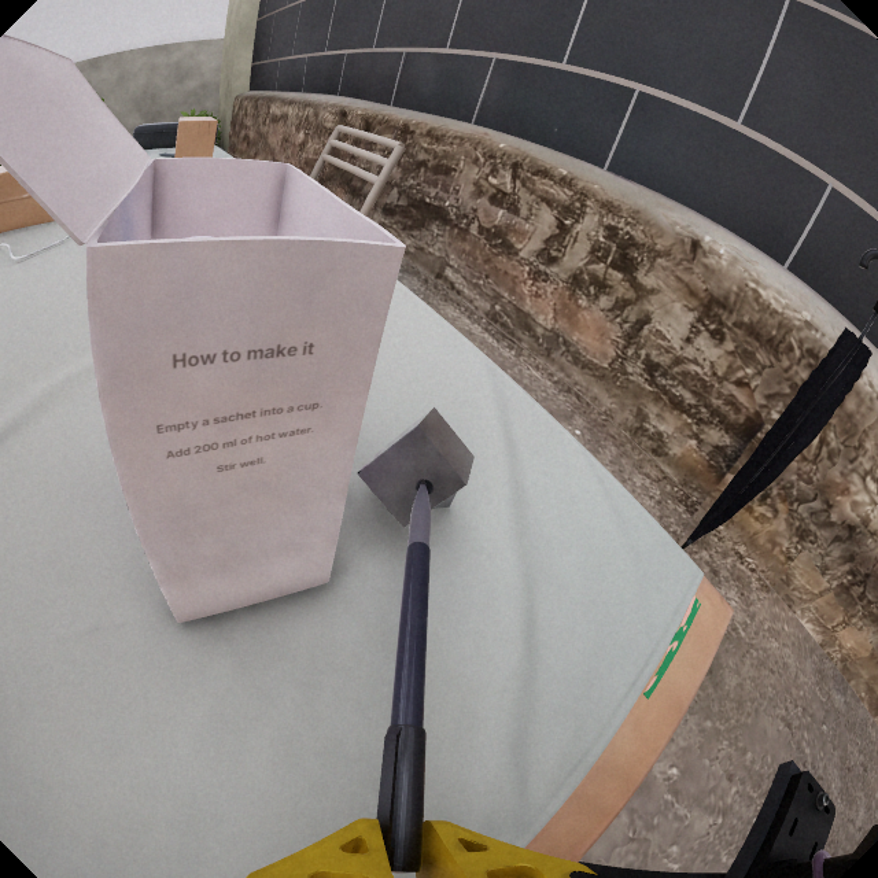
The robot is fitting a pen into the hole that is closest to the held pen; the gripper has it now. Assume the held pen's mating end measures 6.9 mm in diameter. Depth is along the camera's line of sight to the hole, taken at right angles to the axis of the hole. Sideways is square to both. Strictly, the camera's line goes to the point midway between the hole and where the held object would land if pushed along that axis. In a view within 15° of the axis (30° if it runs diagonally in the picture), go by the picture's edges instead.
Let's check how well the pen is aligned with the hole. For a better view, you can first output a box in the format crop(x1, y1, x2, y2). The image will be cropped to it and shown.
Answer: crop(370, 420, 510, 560)
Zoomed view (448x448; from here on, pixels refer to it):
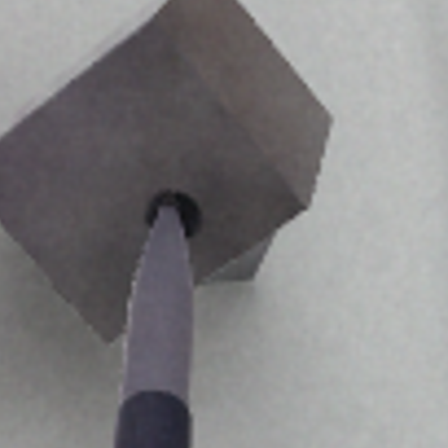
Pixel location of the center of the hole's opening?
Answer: (172, 217)
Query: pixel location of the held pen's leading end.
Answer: (170, 192)
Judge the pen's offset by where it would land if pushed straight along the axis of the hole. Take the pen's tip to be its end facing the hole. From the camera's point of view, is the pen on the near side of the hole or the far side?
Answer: The near side.
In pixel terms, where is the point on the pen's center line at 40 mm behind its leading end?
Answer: (153, 406)
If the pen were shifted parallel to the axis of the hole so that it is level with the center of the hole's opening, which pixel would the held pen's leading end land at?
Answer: (174, 185)
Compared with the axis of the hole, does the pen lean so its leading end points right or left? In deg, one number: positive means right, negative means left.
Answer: -14
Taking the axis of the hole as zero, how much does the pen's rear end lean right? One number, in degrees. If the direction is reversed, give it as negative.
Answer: +14
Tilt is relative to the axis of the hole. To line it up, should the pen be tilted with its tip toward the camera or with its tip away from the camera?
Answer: Tilt it 11° with its tip away from the camera.
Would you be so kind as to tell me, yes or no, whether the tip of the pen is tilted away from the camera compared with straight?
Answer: No
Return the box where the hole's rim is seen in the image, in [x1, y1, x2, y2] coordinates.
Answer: [146, 192, 199, 242]
